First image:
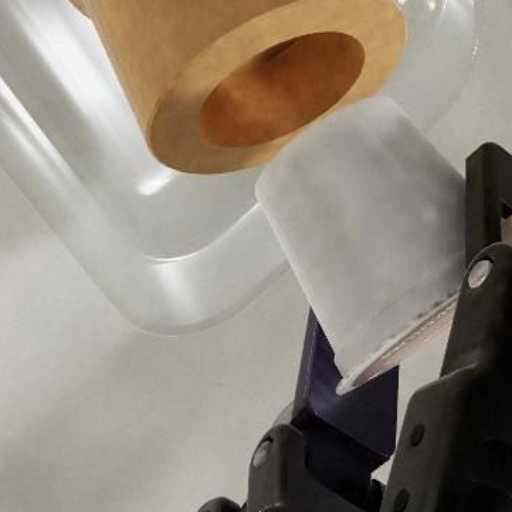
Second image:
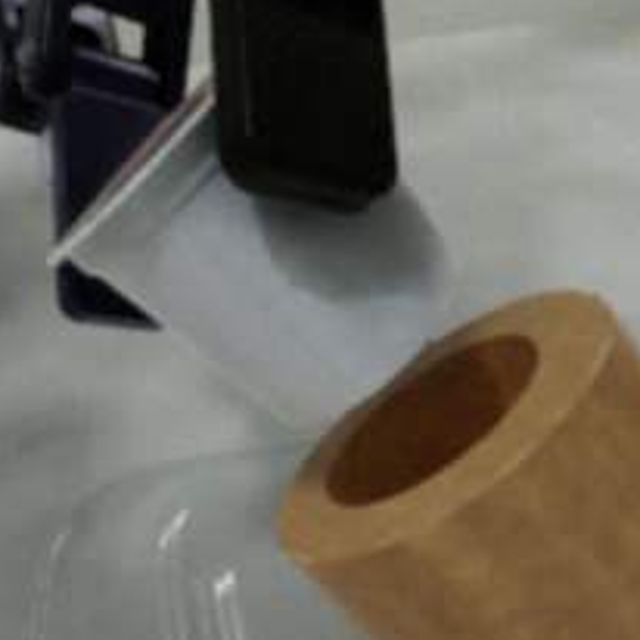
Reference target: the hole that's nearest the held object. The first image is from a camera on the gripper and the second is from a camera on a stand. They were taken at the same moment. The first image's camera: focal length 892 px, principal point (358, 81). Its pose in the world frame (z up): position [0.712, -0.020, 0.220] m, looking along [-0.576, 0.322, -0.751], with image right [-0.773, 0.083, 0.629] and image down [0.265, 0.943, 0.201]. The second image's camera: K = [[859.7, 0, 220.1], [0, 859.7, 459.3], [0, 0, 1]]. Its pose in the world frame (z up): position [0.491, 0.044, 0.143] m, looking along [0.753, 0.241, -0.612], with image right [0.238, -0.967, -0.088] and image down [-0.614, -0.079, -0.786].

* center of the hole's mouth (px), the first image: (283, 92)
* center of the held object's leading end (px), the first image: (326, 149)
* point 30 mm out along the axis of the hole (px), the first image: (344, 203)
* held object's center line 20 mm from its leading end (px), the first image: (377, 224)
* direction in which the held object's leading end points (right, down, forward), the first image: [-0.55, -0.76, 0.35]
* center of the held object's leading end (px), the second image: (366, 340)
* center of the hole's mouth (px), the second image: (425, 418)
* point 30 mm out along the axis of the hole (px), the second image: (311, 277)
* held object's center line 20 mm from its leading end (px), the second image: (281, 249)
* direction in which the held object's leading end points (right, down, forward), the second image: [0.70, 0.63, 0.33]
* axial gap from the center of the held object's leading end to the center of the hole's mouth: 17 mm
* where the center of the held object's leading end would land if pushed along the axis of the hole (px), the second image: (430, 419)
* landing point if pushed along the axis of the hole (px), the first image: (292, 87)
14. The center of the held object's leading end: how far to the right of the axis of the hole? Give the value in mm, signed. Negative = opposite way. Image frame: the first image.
2
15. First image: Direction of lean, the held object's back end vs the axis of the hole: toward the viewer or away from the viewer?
away
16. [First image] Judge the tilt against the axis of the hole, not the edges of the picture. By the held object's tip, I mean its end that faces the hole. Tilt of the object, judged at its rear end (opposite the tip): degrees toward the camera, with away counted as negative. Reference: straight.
-4.9°
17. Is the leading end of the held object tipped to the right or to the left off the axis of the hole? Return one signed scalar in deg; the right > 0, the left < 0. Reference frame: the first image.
-5.4
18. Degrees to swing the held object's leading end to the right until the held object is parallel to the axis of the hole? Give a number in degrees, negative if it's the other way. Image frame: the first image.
5.4
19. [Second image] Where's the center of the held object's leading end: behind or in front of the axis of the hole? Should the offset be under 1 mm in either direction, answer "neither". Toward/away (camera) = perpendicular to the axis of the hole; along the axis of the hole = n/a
in front
